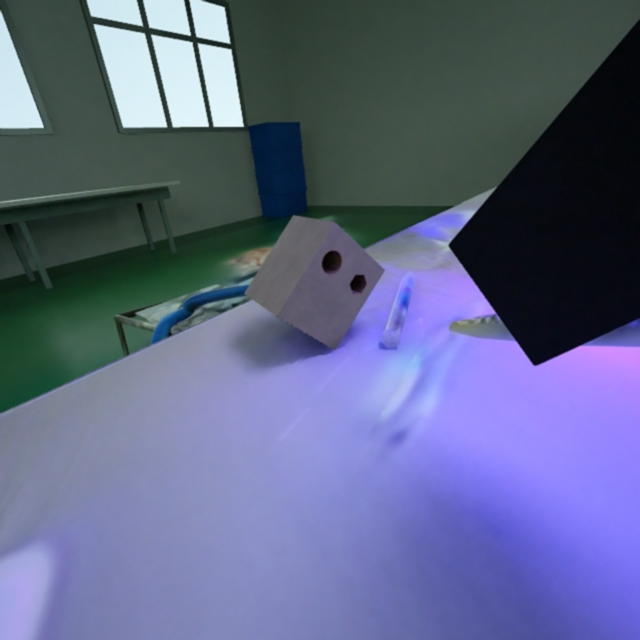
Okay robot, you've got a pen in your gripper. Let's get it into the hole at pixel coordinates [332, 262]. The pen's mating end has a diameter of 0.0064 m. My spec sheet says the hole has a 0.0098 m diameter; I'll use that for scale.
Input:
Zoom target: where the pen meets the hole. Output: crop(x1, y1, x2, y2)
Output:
crop(170, 190, 530, 550)
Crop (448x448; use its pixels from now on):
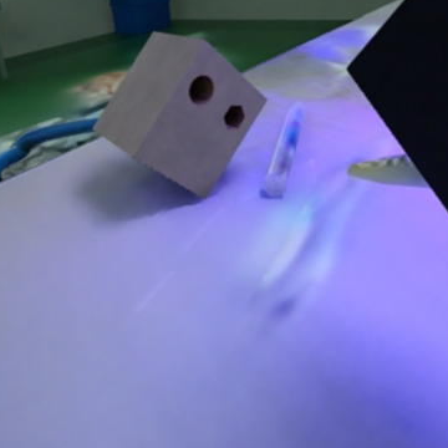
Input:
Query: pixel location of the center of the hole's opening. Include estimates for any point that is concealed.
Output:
[201, 90]
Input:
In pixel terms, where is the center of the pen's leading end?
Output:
[350, 171]
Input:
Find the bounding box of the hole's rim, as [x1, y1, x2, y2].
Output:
[189, 75, 213, 104]
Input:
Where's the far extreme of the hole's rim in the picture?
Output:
[212, 94]
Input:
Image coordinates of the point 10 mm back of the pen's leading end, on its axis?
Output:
[390, 170]
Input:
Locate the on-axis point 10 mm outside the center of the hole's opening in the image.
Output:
[219, 96]
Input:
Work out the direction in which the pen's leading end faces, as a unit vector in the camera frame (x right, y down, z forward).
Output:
[-0.44, 0.04, 0.90]
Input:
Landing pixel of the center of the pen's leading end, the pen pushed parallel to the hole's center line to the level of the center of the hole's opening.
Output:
[190, 107]
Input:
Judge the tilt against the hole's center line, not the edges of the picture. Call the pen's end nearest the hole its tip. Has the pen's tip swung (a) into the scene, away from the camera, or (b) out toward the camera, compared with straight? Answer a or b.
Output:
a
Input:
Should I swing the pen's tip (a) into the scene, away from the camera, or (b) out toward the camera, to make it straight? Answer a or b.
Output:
b
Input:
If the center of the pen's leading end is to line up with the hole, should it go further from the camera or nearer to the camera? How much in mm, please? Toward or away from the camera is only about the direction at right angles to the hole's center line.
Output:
2.0 mm further
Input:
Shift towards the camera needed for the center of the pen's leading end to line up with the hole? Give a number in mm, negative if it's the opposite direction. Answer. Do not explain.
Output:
-2.0
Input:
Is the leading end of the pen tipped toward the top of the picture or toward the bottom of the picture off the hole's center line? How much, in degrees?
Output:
18° down
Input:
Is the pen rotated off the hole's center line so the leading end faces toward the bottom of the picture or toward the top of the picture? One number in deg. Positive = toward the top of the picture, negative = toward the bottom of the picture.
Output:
-18
